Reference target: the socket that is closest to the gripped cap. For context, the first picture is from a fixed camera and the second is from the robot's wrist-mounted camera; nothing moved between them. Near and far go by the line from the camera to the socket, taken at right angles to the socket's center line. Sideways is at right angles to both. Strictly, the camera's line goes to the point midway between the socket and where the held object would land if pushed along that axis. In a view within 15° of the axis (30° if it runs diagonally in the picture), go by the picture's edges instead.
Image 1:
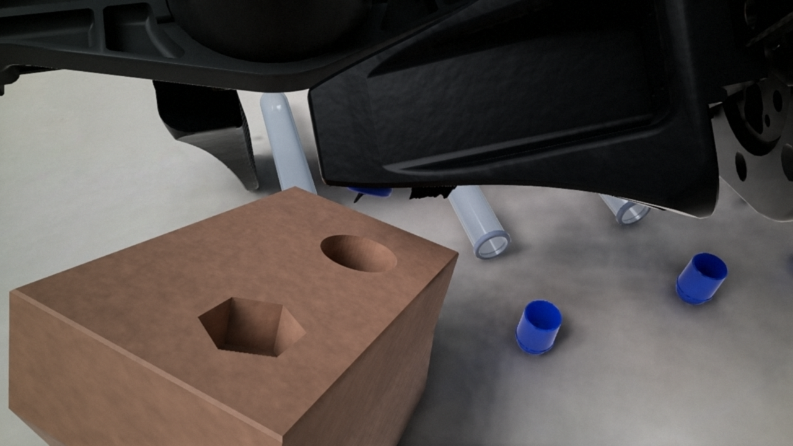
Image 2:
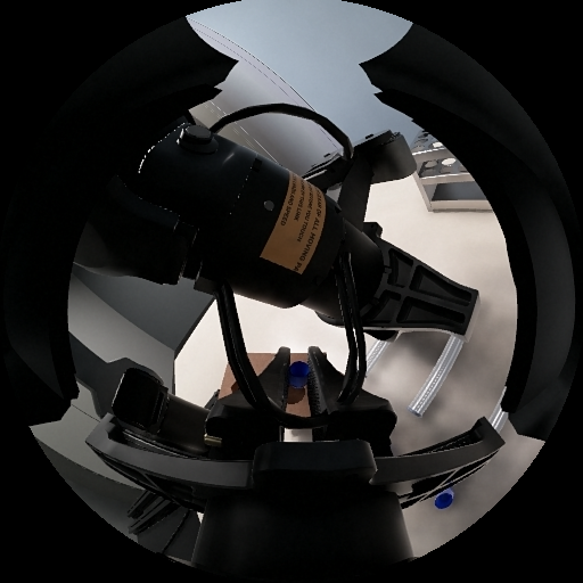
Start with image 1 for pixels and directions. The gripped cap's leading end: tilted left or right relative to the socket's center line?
Right

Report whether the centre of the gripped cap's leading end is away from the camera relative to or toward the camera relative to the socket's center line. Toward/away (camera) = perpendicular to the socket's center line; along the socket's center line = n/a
Away

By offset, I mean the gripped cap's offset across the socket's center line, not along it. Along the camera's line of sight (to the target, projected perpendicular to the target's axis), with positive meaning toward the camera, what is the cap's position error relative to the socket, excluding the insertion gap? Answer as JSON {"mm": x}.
{"mm": -7}

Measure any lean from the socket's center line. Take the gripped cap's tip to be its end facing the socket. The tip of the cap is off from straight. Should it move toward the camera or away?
away

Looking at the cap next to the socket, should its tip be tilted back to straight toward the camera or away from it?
Its tip should be tilted back away from the camera.

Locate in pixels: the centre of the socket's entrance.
(359, 252)

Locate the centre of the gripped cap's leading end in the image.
(367, 192)

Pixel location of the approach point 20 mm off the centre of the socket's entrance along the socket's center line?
(380, 169)

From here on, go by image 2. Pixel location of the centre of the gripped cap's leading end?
(298, 381)

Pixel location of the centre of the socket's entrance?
(292, 392)

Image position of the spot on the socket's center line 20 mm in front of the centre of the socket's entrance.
(285, 382)

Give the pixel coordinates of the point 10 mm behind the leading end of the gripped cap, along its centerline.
(299, 374)

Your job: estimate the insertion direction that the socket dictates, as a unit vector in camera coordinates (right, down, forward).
[0.21, 0.70, 0.68]

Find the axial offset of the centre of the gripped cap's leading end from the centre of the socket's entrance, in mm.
12

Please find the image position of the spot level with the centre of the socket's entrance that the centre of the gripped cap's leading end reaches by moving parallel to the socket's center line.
(301, 387)

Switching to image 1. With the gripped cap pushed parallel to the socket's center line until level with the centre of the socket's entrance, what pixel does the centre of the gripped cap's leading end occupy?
(356, 238)
